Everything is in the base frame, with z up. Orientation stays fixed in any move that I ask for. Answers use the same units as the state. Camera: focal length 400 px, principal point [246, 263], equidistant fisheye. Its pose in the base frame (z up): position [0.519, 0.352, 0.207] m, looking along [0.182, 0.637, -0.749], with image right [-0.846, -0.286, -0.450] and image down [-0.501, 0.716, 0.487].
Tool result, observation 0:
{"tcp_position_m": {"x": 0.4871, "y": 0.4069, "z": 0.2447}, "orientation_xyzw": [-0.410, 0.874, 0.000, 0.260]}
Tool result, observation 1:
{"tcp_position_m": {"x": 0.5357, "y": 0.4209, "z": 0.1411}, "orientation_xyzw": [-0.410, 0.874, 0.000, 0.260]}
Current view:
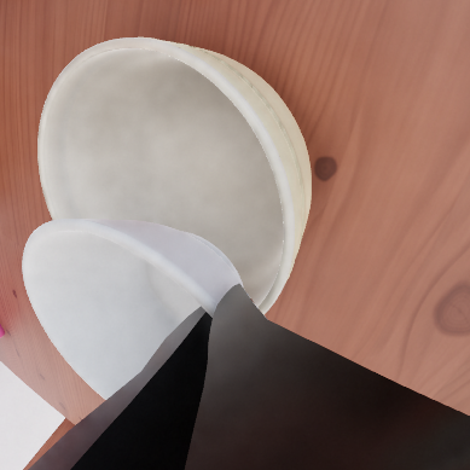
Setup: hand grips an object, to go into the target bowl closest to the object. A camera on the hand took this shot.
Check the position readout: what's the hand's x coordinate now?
0.5357 m

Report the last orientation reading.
[-0.410, 0.874, 0.000, 0.260]

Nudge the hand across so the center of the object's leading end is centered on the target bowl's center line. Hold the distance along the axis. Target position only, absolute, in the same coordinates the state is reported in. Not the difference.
{"x": 0.5648, "y": 0.4066, "z": 0.1411}

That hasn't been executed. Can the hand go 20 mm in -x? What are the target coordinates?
{"x": 0.5157, "y": 0.4209, "z": 0.1411}
